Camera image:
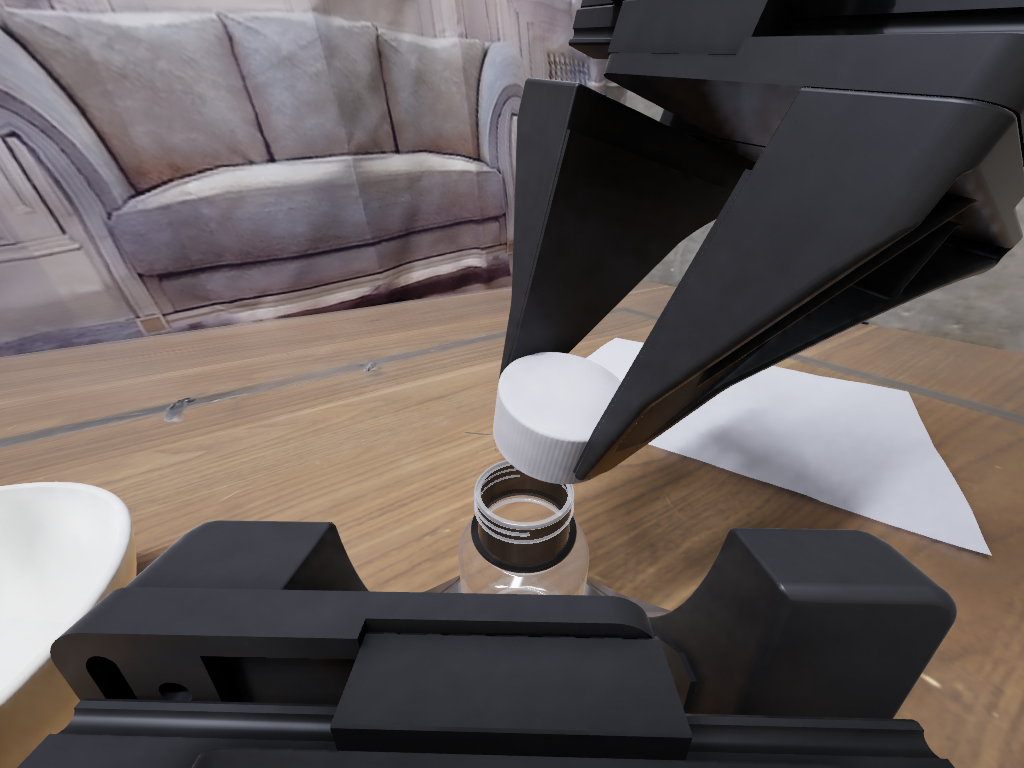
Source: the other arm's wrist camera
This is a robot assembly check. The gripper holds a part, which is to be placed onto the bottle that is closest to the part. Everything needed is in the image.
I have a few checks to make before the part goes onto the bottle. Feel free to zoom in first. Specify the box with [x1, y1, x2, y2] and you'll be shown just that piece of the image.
[380, 310, 660, 590]
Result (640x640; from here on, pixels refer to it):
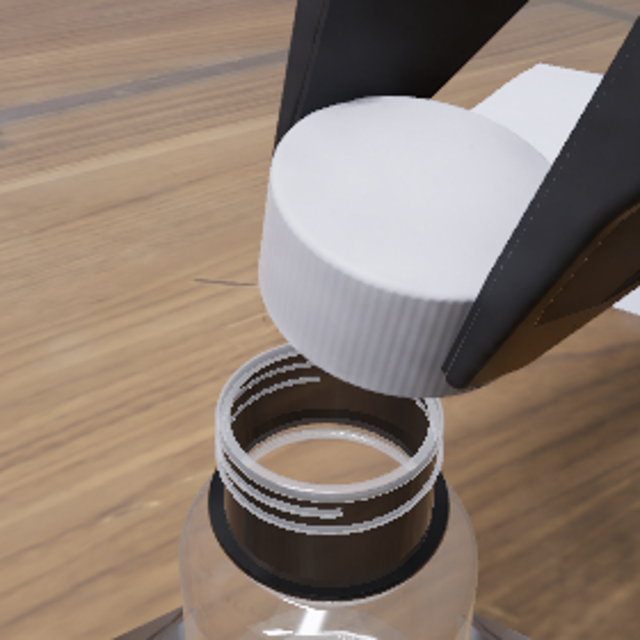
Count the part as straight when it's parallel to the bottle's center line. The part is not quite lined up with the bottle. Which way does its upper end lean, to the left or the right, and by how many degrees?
To the right, 8°
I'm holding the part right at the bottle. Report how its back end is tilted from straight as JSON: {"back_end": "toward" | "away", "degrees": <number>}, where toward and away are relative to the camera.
{"back_end": "toward", "degrees": 13}
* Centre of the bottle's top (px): [329, 405]
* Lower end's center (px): [396, 290]
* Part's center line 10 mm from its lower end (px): [411, 235]
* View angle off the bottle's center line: 48 deg
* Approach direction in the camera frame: [0.01, 0.90, 0.44]
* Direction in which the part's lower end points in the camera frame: [-0.11, 0.77, 0.63]
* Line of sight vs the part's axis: 44 deg
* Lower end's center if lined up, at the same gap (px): [329, 286]
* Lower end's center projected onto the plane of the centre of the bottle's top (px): [391, 409]
